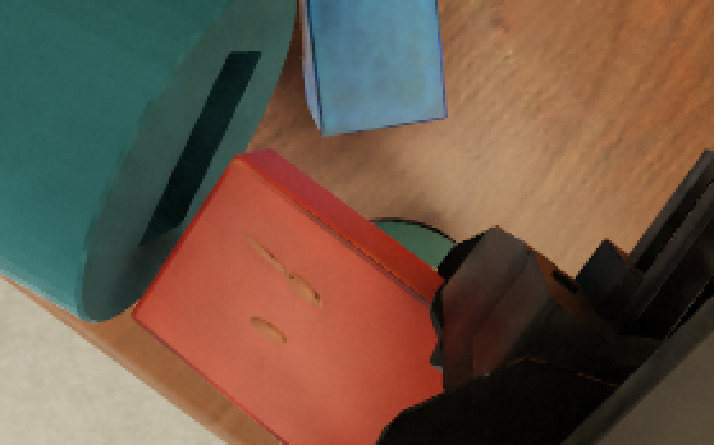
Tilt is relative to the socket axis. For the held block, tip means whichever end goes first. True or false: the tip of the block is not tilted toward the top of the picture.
False
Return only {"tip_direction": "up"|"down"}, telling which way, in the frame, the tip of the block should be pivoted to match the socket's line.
{"tip_direction": "down"}
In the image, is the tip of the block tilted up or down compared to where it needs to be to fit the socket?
up
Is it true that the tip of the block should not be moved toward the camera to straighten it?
No
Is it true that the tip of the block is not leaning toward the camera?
Yes
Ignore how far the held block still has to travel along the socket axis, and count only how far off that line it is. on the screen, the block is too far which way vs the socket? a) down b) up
a
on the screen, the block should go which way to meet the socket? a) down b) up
b
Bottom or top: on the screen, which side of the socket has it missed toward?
bottom
